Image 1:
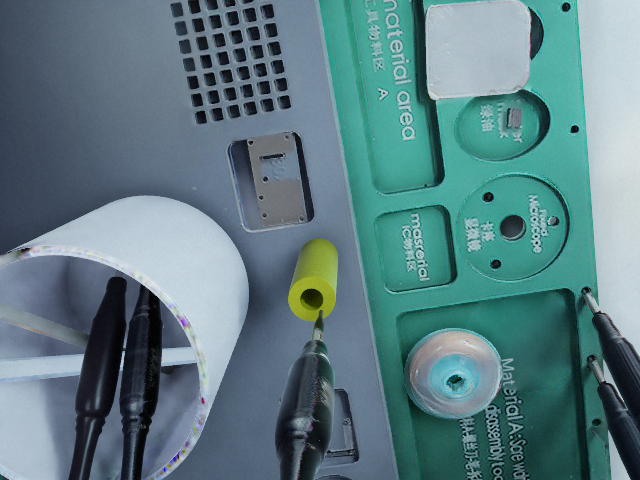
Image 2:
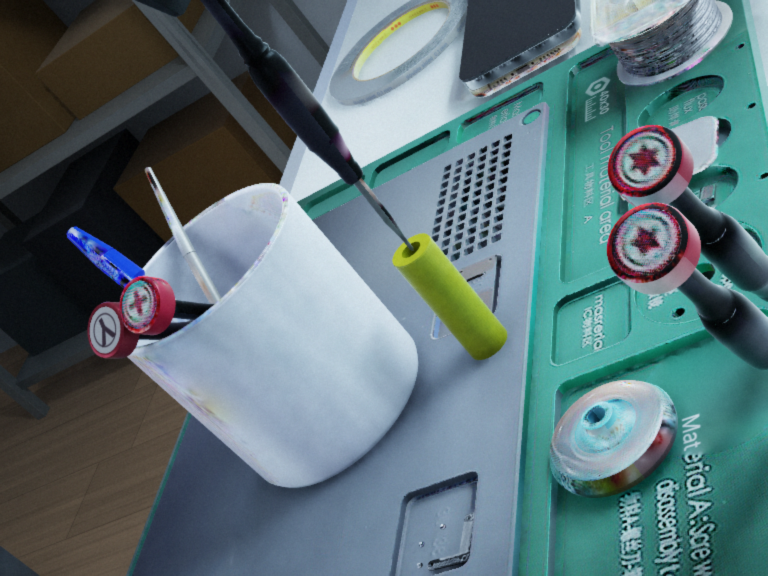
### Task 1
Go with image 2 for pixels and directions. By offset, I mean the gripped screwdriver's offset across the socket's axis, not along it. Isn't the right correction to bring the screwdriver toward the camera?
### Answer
No

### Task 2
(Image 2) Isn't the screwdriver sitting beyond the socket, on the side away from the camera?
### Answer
No

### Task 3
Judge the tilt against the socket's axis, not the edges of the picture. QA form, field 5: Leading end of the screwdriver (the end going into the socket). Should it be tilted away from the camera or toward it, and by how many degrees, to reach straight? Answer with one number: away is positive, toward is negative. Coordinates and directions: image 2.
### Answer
2°

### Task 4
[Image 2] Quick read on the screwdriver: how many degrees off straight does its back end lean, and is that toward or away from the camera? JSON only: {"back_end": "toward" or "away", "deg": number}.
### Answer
{"back_end": "away", "deg": 2}
